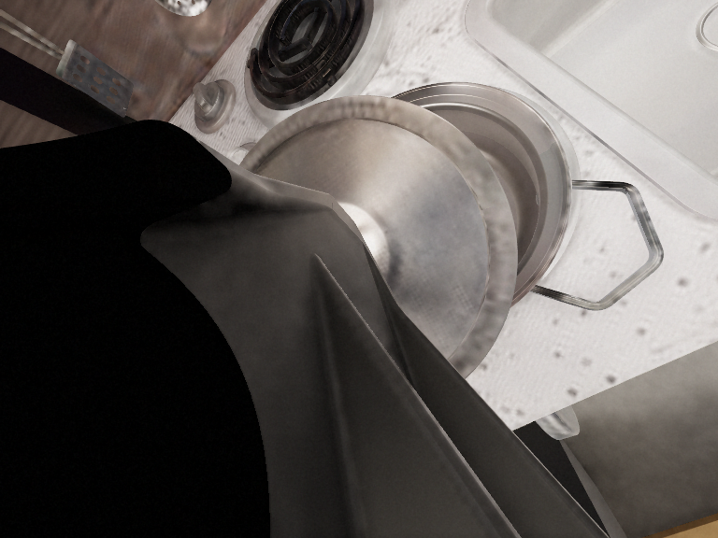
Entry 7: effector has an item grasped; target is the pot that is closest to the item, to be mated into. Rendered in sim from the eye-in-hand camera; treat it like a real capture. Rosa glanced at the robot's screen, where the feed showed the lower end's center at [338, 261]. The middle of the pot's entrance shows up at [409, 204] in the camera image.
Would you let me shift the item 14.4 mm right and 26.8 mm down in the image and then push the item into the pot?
Not yet. That move goes the wrong way. Swing the item's top 8° left and 13° up in the image, pivoting on its lower end. Shift the item 14.4 mm right and 26.8 mm up in the image. Then slide it straight in.
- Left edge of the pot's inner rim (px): [306, 223]
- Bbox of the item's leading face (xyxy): [213, 96, 517, 416]
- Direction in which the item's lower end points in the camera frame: [0.31, -0.05, 0.95]
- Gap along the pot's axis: 29.0 mm
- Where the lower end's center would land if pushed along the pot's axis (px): [375, 274]
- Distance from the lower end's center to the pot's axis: 30.4 mm
